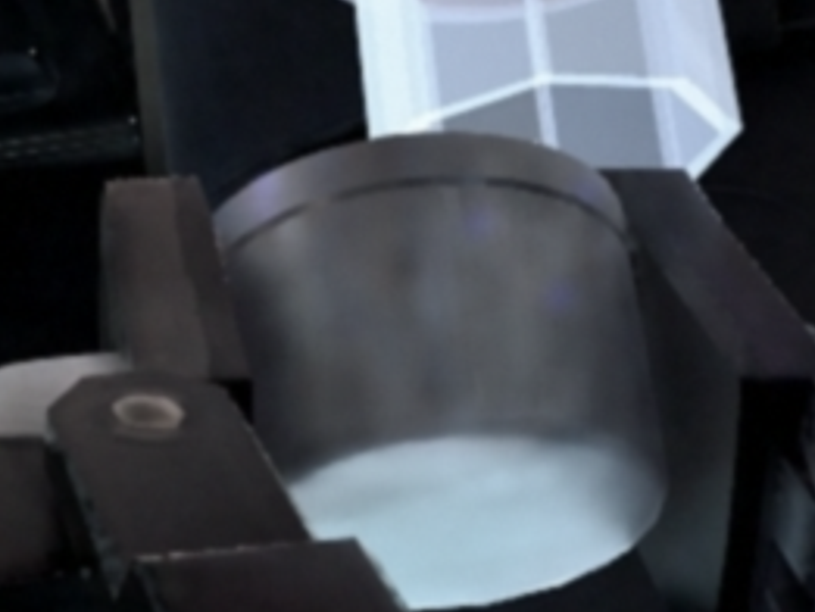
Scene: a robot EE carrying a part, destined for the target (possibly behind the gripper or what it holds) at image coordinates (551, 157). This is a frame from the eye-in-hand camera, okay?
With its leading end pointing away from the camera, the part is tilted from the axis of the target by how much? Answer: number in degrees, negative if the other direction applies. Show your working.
If it were straight, the part would be seen about 66° from end-on
It's seen about 58° from end-on
Its rear end leans 66 - 58 = 8° towards the camera, so its leading end points away from the camera
Final answer: 8
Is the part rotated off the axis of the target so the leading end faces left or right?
left
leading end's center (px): (401, 247)
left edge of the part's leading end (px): (191, 280)
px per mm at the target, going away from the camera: 5.8
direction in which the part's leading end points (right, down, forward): [0.00, -0.84, 0.55]
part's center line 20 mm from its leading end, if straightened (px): (431, 501)
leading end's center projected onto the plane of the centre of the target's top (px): (392, 176)
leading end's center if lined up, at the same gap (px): (562, 229)
